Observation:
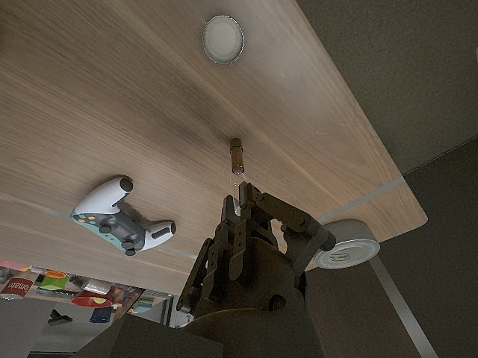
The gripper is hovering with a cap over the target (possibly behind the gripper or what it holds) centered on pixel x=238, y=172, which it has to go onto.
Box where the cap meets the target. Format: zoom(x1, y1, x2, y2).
zoom(180, 140, 280, 240)
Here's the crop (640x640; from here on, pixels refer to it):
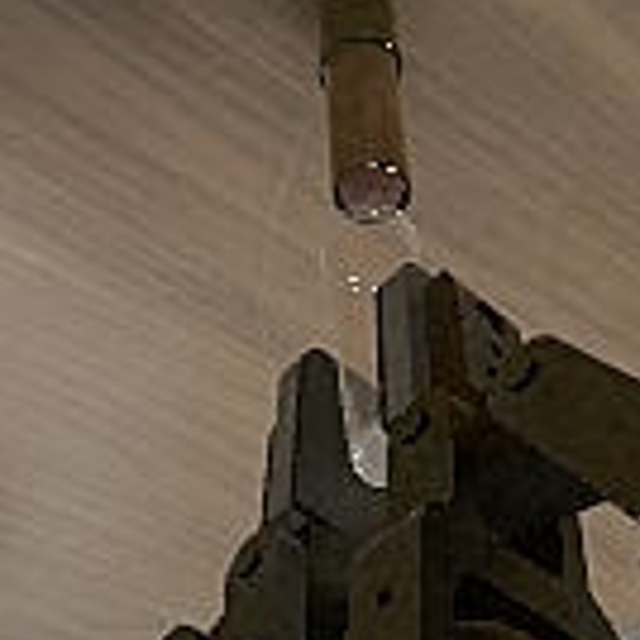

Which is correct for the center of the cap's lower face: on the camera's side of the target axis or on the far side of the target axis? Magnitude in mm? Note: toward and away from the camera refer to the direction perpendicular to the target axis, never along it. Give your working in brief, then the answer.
Leading end at (367, 243), target at (372, 205)
Gap along the axis ≈ 3.8 mm
Pushed straight on, it lands at (366, 229)
Its miss has a component of 23.6 px away from the camera
Scale that way ≈ 4.01 px/mm
Offset = 23.6 / 4.01 = 5.9 mm
So: far side, 5.9 mm

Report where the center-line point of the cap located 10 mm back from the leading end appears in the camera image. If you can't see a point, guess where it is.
(374, 277)

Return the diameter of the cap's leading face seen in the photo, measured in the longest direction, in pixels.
98 px

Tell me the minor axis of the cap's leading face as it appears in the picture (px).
76 px

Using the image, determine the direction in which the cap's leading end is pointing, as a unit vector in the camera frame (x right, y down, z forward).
[-0.12, -0.61, 0.78]

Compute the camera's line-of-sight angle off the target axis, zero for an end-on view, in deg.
41°

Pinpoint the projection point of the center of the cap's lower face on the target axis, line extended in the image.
(374, 219)

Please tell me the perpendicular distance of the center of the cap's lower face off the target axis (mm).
6.1 mm
